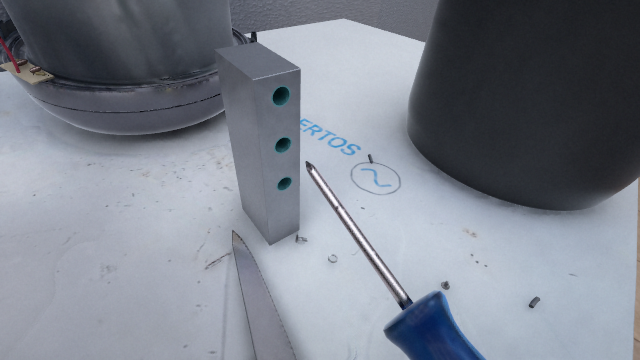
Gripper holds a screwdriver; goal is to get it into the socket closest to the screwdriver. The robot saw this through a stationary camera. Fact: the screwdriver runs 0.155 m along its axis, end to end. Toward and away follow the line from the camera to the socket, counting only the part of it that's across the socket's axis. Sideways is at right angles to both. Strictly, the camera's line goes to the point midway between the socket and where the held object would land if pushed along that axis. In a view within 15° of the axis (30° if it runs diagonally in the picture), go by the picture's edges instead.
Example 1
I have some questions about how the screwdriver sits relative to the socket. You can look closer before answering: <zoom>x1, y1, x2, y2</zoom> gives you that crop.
<zoom>230, 110, 340, 220</zoom>
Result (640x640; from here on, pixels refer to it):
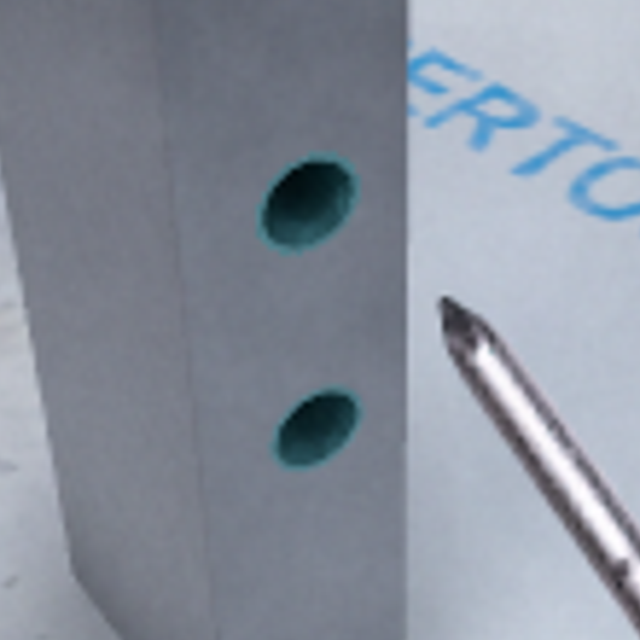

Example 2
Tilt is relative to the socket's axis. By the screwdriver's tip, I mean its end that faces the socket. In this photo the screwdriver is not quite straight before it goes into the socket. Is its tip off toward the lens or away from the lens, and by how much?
Toward the lens, 8°

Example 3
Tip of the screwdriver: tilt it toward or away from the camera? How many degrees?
Away, 8°

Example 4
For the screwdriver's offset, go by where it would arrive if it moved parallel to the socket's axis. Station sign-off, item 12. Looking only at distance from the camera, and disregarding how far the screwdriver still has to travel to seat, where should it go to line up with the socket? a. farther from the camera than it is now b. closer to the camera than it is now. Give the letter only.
a

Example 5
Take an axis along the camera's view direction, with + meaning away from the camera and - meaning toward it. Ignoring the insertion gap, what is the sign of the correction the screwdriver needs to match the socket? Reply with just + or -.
+

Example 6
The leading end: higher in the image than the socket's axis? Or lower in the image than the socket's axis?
Higher

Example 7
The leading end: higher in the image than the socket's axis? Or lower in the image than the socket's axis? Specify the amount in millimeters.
Higher, 1.7 mm
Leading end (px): (443, 300)
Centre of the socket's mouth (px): (308, 204)
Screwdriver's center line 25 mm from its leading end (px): (620, 551)
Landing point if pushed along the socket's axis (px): (313, 182)
